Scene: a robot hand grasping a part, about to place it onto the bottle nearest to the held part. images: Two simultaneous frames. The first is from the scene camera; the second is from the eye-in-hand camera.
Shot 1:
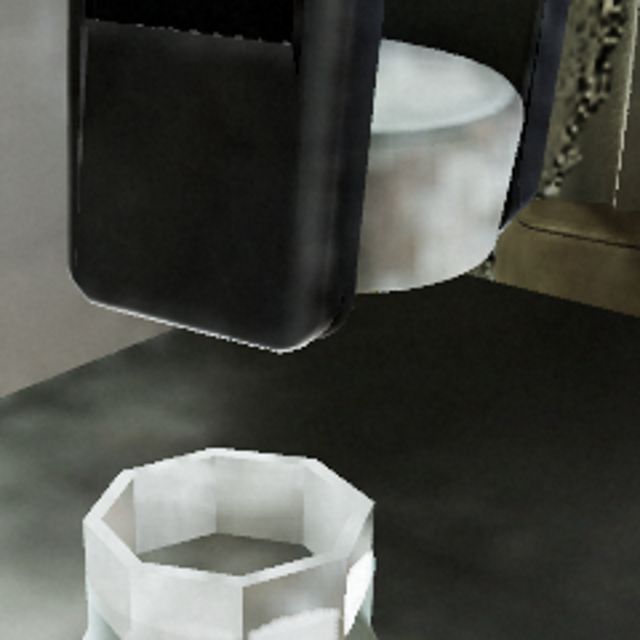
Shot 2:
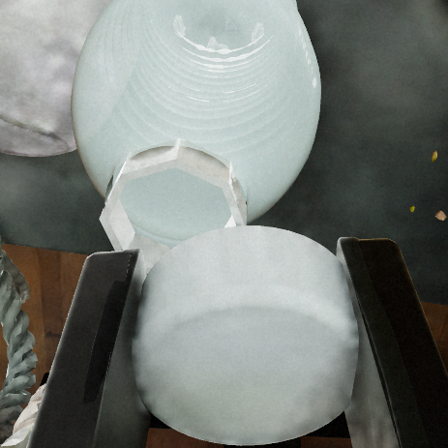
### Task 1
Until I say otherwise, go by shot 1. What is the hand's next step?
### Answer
Swing the part's back end 6 degrees to the left and 3 degrees away from the viewer, pivoting on its leading end. Shift the part 6.4 mm to the left and 10.6 mm toward the viewer. Then guide it straight on.
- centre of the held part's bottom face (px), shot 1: [310, 223]
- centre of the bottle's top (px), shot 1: [227, 510]
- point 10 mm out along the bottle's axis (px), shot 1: [228, 404]
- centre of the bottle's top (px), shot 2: [173, 224]
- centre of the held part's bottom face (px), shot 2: [247, 307]
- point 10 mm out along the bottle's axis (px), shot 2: [166, 259]
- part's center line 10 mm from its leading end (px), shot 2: [249, 368]
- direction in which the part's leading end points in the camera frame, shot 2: [-0.03, -0.56, 0.83]
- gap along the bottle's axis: 21.6 mm
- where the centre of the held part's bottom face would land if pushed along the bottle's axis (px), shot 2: [246, 223]
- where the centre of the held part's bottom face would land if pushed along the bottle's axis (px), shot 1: [302, 455]
